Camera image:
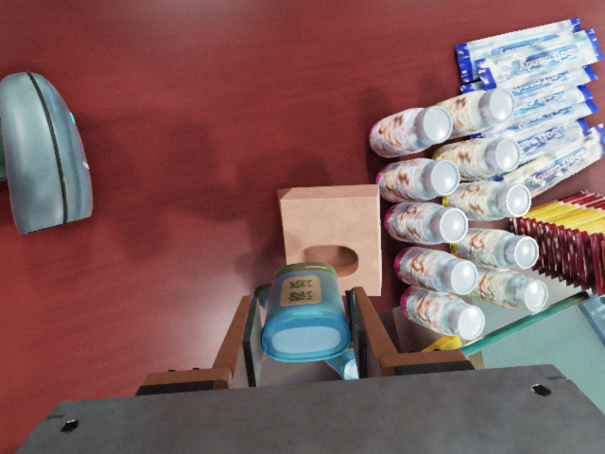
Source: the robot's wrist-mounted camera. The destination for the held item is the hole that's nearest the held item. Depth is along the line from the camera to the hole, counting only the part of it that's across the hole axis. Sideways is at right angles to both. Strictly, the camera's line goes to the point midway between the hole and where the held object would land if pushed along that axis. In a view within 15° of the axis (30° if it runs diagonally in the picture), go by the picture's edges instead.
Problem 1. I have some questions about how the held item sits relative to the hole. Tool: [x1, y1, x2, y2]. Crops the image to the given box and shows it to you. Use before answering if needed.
[210, 190, 390, 370]
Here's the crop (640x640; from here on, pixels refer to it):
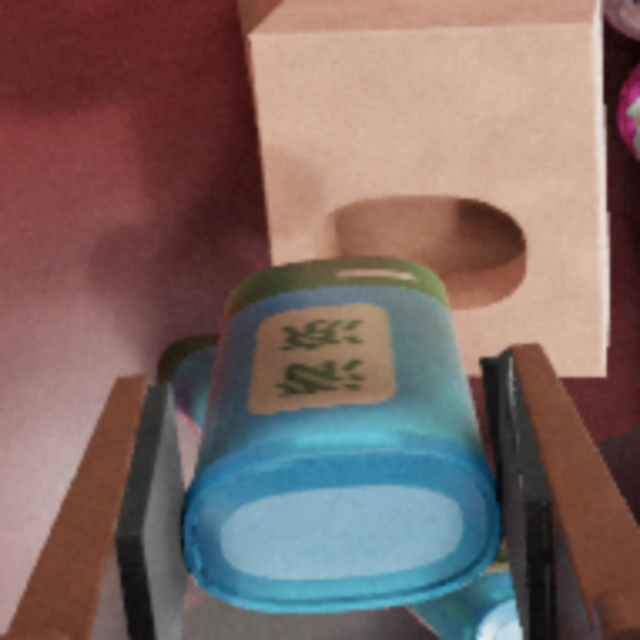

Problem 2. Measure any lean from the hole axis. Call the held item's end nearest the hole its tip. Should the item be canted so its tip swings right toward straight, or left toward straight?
Right

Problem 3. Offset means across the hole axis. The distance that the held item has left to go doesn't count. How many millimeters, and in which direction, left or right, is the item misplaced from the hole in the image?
10 mm, left

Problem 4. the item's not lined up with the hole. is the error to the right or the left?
to the left

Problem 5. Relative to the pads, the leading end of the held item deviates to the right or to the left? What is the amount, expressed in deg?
0 degrees

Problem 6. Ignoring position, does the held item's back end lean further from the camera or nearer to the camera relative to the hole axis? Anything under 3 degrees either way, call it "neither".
nearer

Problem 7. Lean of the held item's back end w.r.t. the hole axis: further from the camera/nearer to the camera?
nearer
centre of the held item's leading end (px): [336, 315]
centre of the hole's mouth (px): [419, 254]
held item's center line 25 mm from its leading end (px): [338, 370]
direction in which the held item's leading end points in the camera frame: [0.00, -0.23, 0.97]
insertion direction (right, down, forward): [0.20, -0.30, 0.93]
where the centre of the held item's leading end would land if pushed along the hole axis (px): [374, 236]
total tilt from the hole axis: 13 degrees
